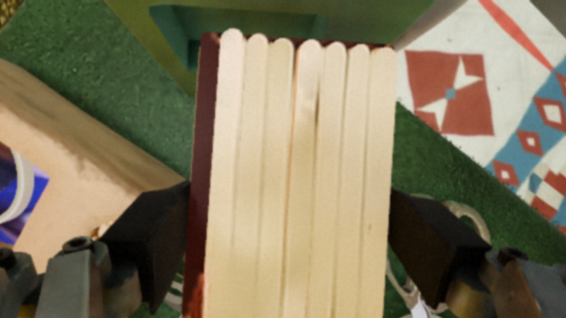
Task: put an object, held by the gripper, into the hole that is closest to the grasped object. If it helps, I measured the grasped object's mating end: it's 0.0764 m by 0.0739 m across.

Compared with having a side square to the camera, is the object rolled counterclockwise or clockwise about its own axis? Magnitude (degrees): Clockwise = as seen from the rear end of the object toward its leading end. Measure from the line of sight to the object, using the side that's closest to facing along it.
Clockwise, 5 degrees

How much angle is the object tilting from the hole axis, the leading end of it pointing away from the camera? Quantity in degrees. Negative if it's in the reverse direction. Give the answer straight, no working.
1

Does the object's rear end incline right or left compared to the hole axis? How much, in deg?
Left, 1 degree

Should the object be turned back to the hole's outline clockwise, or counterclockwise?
clockwise

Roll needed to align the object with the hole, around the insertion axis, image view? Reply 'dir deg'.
cw 2

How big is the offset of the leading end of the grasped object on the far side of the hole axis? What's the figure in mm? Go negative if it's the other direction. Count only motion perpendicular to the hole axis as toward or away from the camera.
-13.2

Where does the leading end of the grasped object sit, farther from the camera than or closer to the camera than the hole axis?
Closer

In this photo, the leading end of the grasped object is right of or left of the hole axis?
Right

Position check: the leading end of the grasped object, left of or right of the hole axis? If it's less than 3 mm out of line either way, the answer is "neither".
Right

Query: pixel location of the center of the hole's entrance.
[245, 49]

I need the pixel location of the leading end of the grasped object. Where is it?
[291, 71]

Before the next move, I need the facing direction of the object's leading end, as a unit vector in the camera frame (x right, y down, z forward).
[0.04, -1.00, 0.01]

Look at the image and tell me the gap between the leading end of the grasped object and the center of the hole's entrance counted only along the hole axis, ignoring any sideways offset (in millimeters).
15.3 mm

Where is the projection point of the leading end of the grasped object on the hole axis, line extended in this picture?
[244, 78]

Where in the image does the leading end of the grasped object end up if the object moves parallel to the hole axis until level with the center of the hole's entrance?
[292, 40]
